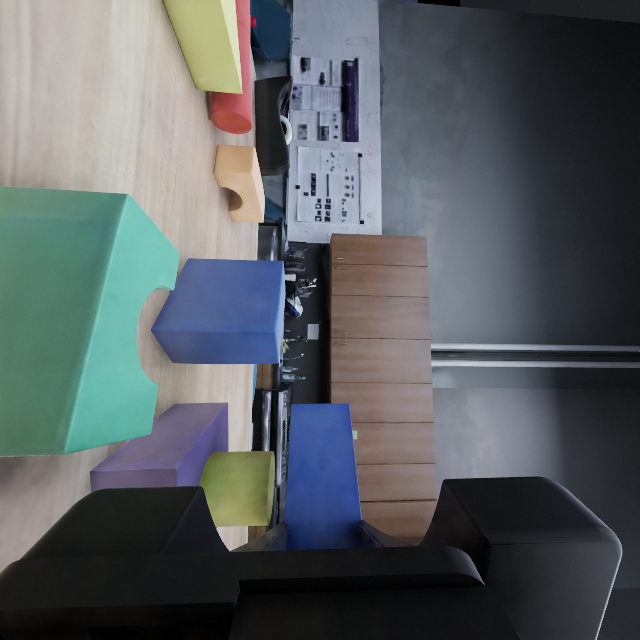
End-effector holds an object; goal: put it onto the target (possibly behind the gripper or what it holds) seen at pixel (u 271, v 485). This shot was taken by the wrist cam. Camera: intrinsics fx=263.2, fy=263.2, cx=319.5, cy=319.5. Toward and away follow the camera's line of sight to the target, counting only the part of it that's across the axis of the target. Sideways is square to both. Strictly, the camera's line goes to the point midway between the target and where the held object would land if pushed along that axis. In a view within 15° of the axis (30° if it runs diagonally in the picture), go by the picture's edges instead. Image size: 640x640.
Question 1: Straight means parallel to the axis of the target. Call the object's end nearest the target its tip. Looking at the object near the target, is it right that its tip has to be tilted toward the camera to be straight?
Yes
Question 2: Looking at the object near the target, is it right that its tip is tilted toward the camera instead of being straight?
No
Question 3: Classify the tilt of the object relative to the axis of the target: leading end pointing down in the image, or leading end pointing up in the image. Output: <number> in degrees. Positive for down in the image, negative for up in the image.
0.0
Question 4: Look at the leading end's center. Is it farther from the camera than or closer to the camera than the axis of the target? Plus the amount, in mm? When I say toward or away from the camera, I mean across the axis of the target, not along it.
Unclear from this view: somewhere between 1.0 mm farther and 26.0 mm farther. A closer look or another angle would help.
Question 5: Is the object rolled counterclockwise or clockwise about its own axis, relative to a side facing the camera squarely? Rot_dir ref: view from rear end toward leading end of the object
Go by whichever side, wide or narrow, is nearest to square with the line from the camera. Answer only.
Clockwise
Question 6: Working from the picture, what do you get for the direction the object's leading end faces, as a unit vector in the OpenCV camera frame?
[-1.00, 0.02, -0.01]
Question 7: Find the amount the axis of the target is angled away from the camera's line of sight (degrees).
84.2°
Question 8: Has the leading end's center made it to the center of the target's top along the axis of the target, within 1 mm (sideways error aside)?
No
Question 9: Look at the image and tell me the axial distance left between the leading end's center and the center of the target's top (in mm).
12.7 mm
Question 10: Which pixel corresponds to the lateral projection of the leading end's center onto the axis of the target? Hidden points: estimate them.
[292, 485]
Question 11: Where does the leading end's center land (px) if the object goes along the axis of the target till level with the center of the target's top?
[272, 488]
